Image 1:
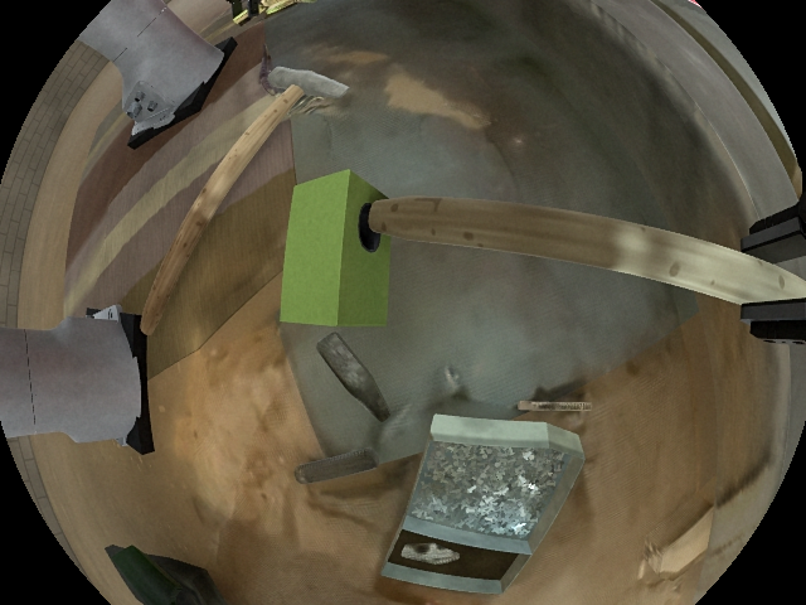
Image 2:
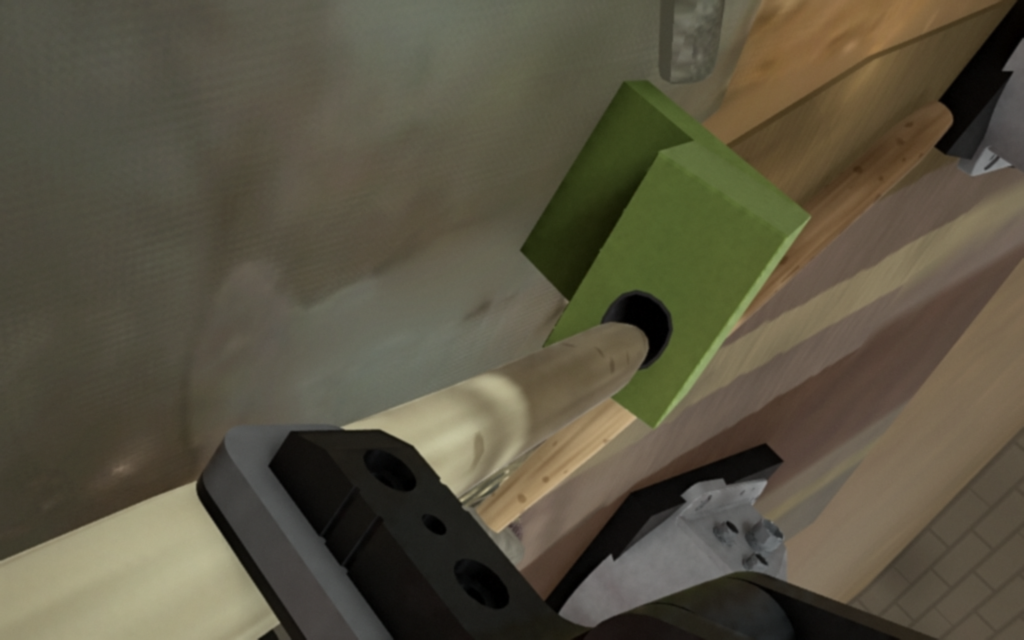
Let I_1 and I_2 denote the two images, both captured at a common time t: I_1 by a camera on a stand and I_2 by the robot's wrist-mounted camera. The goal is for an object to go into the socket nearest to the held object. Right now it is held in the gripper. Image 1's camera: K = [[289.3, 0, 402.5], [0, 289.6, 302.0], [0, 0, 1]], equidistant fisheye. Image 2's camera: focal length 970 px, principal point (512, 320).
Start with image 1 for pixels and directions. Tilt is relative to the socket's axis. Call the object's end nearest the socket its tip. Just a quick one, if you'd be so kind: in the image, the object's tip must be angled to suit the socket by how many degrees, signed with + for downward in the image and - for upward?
+9°

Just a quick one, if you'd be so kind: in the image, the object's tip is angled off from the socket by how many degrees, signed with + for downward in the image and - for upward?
-9°

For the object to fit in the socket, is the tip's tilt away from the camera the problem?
Yes

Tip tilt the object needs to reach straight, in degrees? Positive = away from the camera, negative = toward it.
-3°

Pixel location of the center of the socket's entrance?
(370, 227)

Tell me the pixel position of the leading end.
(376, 216)

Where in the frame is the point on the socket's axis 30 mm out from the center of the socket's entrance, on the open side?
(426, 220)

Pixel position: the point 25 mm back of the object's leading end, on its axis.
(422, 218)

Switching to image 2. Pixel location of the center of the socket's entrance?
(634, 331)

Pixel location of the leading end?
(624, 349)

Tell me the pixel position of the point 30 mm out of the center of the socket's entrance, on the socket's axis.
(599, 358)

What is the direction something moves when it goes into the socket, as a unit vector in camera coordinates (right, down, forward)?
[0.43, -0.24, 0.87]

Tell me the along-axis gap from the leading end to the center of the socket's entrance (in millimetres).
3.7

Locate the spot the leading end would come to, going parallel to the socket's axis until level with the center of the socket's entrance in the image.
(629, 346)

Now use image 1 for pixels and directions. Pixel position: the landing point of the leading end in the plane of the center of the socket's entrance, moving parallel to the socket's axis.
(370, 217)

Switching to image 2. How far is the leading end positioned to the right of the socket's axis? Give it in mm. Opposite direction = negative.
-1.6

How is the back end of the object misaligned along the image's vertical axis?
Tilted up

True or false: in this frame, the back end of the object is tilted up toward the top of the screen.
True
